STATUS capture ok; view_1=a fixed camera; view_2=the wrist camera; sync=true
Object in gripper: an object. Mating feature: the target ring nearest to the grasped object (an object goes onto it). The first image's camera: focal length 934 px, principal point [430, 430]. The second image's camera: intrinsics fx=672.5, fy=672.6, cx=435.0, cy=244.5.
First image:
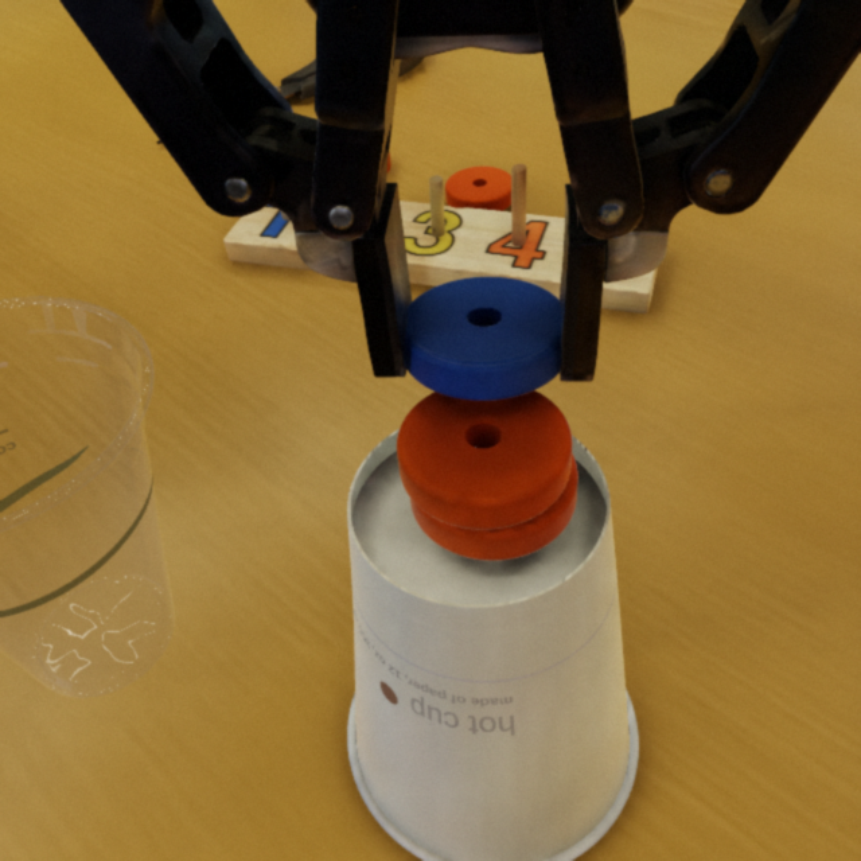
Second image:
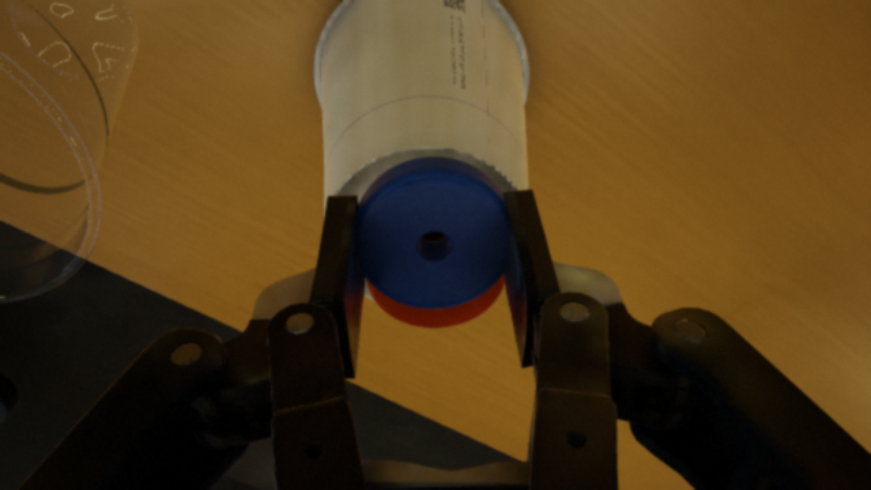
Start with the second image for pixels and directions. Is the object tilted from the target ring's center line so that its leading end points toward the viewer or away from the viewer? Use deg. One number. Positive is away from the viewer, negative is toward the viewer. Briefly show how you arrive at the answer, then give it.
Leading end at [433, 225]
10 mm back along its center line: [434, 247]
If it were straight, that would be at [434, 250]
The difference has a component of 3.5 px toward the viewer
At about 3.42 px/mm, that's 3.5 / 3.42 = 1.0 mm
Its back end leans asin(1.0 / 10) = 6° that way, so its leading end points away from the viewer
Answer: 6
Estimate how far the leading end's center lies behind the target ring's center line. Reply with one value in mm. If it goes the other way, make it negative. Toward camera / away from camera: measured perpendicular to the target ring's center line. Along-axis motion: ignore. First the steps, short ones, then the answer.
The second image: leading end at [433, 225], target ring at [436, 281]
The first image: leading end at [485, 353], target ring at [483, 434]
Let g be the gap along the axis, d the offset away from the second image's camera, and s the offset to the right in the second image
s ≈ -0.2 mm
In the second image it looks -13.5 mm out along the axis: 0.65 g + 0.76 d = -13.5
In the first image it looks 18.2 mm out along the axis: 0.7 g - 0.71 d - 0.05 s = 18.2
Solving: g = 4.3 mm, d = -21.4 mm
Answer: -21.4
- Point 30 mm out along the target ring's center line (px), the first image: [478, 323]
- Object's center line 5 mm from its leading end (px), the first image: [484, 335]
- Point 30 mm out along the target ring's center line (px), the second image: [440, 366]
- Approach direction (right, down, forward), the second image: [-0.03, -0.61, 0.79]
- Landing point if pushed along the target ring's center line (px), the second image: [432, 215]
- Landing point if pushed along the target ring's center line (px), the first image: [485, 367]
